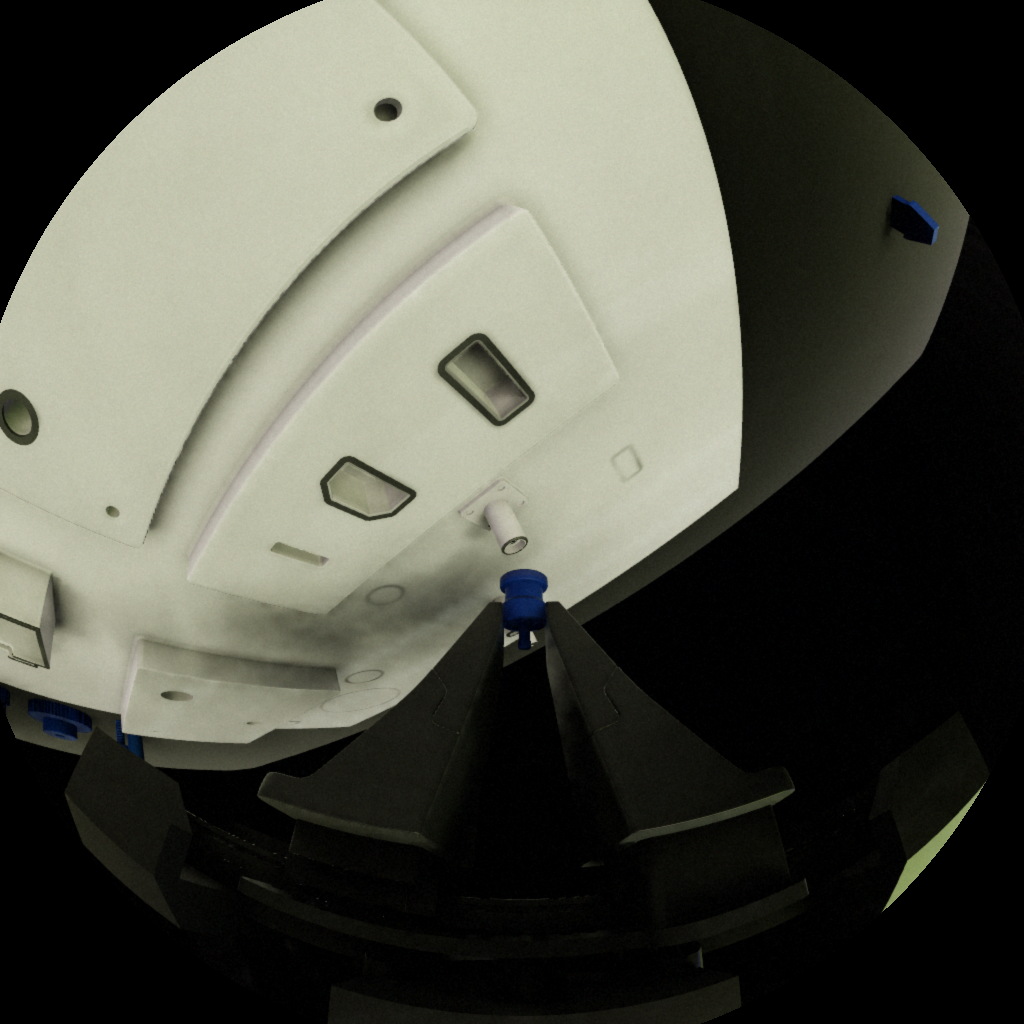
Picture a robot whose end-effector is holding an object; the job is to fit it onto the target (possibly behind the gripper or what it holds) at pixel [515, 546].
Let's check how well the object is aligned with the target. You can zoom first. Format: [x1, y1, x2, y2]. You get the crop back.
[430, 490, 610, 670]
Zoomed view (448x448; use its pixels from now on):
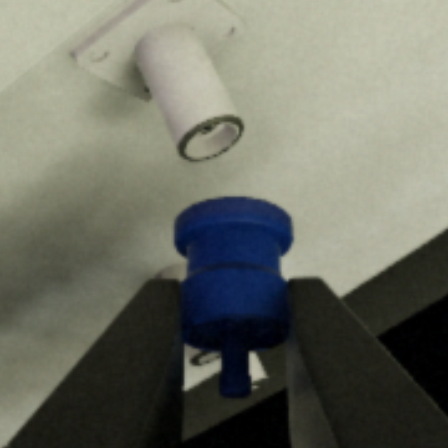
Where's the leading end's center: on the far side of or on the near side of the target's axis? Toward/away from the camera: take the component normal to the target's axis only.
far side
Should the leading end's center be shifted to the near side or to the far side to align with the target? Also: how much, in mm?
near side, 8 mm
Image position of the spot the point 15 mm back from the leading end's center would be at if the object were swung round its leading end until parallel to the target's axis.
[285, 328]
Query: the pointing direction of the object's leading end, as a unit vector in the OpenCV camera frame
[0.00, -0.81, 0.59]
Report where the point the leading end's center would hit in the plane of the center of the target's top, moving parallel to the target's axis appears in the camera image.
[211, 176]
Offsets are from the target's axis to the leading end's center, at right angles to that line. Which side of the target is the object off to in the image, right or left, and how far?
Left, 2 mm
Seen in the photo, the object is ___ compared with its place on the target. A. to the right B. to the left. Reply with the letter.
B
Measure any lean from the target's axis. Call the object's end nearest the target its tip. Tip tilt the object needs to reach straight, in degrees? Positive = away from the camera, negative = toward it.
-5.5°
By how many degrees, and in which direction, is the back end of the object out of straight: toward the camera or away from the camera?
5.5°, toward the camera
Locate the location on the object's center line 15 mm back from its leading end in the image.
[234, 338]
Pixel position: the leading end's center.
[233, 222]
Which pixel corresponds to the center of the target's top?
[212, 141]
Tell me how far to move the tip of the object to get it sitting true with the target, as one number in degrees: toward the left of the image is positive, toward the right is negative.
22.2°
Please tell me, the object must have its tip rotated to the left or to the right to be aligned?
To the left.
